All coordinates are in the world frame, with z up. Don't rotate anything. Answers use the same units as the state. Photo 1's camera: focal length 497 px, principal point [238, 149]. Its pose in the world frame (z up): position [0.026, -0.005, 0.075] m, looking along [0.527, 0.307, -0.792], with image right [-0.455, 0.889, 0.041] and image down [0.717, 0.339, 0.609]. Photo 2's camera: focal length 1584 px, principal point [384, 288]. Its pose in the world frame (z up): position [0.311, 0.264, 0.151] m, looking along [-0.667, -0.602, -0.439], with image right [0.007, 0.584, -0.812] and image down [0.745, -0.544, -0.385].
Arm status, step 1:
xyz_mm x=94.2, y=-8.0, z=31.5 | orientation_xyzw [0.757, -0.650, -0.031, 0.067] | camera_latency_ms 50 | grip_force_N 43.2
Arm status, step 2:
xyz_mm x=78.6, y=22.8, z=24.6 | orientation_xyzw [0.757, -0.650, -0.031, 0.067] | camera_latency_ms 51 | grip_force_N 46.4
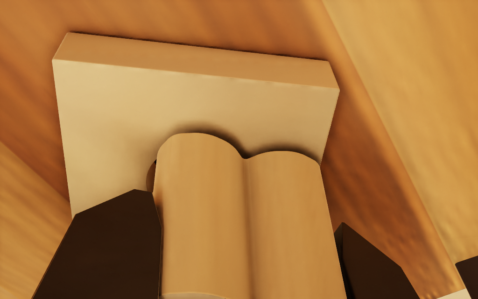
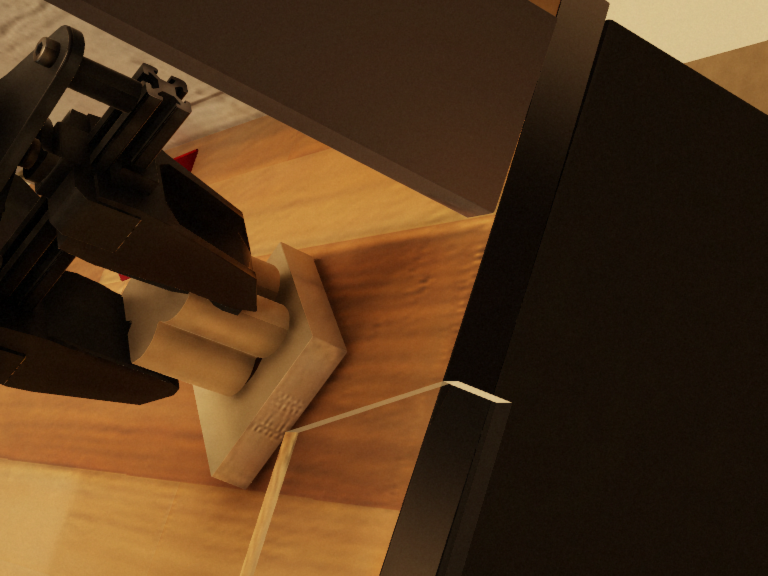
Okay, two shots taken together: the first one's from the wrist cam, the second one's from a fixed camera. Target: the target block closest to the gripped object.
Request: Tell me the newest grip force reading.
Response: 46.4 N

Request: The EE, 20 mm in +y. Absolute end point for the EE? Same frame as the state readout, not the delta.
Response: x=78.6, y=42.8, z=24.6

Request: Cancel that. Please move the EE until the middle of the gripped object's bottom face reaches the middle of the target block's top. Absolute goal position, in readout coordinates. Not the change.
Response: x=81.4, y=17.6, z=22.4
